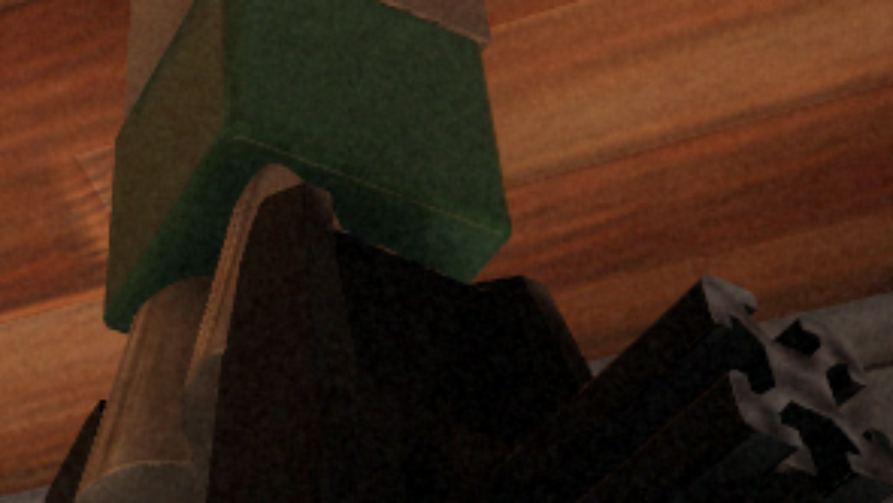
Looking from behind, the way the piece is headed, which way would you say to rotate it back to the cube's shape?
Counterclockwise.

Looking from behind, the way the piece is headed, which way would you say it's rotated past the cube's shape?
Clockwise.

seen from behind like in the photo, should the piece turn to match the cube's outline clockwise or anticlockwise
anticlockwise

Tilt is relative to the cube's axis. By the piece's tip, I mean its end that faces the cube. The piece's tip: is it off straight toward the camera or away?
Away, by 6.7°.

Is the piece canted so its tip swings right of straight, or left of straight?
Right

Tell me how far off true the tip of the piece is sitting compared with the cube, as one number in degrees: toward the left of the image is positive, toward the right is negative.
-9.3°
